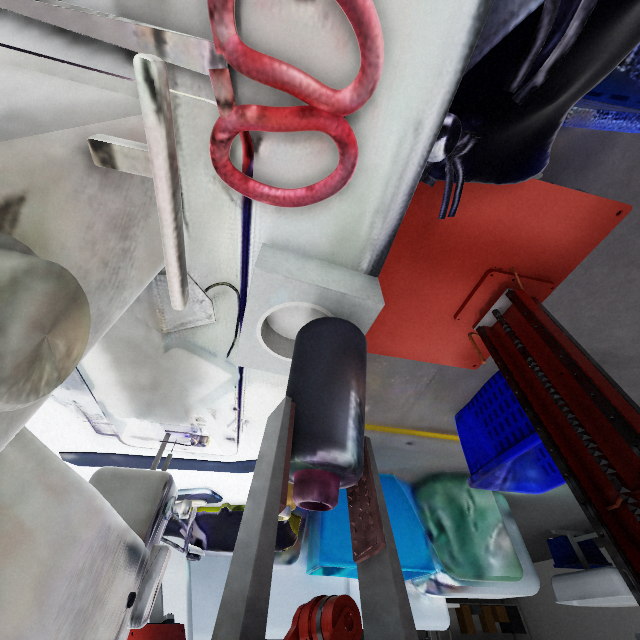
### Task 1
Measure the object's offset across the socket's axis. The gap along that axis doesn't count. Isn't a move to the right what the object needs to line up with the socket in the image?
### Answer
No
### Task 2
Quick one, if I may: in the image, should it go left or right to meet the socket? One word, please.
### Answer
left
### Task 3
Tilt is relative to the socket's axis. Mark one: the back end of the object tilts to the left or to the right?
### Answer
left
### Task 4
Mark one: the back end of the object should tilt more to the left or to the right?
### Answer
right
